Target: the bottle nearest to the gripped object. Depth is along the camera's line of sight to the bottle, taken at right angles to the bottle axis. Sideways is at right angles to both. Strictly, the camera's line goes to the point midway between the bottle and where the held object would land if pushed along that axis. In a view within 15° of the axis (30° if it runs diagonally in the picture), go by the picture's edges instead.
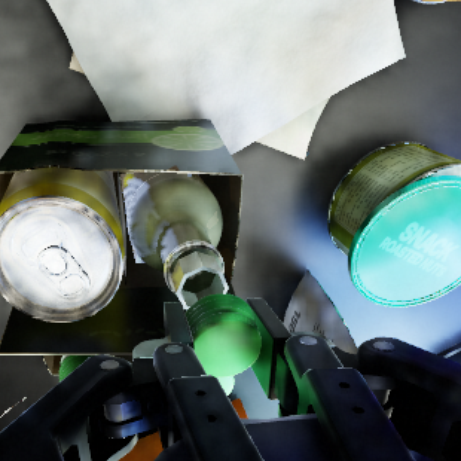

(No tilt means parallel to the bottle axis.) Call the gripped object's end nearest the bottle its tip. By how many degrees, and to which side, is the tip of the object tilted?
4° to the right
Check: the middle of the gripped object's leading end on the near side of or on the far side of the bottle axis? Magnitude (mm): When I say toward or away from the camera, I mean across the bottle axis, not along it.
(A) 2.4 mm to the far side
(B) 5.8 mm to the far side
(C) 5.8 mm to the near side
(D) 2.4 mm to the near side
A
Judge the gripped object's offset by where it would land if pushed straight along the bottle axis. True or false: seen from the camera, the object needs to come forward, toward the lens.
True
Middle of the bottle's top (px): [202, 291]
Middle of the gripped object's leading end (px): [216, 321]
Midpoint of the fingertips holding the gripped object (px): [212, 322]
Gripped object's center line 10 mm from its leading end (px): [221, 338]
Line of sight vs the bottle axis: 31°
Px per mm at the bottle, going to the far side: 2.2
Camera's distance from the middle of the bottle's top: 17.9 cm
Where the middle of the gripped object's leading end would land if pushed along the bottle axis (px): [205, 295]
